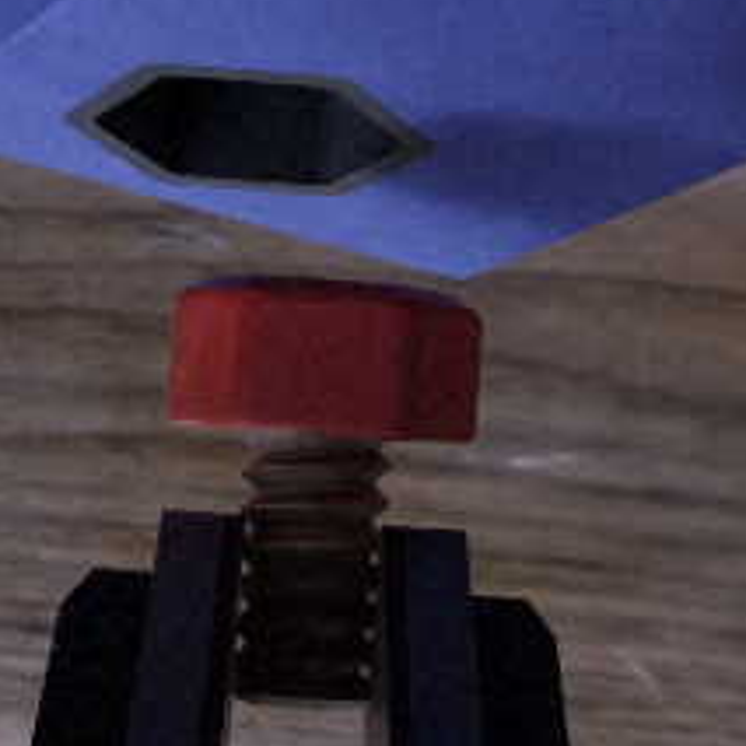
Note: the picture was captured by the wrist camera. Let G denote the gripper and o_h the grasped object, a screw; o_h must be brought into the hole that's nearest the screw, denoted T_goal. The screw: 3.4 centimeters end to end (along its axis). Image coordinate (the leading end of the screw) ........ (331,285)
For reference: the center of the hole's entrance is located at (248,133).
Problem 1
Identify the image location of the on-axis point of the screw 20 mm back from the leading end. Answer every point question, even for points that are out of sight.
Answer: (312,532)

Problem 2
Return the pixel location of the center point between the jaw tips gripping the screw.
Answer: (303,667)

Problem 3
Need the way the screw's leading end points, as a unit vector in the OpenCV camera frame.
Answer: [0.08, -0.99, 0.14]

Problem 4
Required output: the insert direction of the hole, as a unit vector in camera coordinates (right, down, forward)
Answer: [0.07, -0.92, 0.38]

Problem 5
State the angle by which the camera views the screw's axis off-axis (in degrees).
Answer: 86

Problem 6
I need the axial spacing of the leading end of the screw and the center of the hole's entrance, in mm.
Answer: 14.1

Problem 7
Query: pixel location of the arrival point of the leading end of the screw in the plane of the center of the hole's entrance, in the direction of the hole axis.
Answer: (343,125)

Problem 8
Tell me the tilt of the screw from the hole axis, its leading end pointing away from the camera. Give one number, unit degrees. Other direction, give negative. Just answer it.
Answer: -14

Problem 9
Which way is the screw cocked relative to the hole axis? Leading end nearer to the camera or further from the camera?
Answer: Nearer

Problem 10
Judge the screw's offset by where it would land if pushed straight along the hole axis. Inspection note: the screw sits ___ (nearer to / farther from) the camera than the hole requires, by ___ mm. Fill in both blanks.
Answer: Nearer to, 3.7 mm

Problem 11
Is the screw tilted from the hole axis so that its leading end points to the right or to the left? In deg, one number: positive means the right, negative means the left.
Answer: 0

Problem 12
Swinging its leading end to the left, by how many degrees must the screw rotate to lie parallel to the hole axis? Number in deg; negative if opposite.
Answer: 0

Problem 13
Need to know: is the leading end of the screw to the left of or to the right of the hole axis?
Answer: Right

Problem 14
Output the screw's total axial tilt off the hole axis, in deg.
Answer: 15
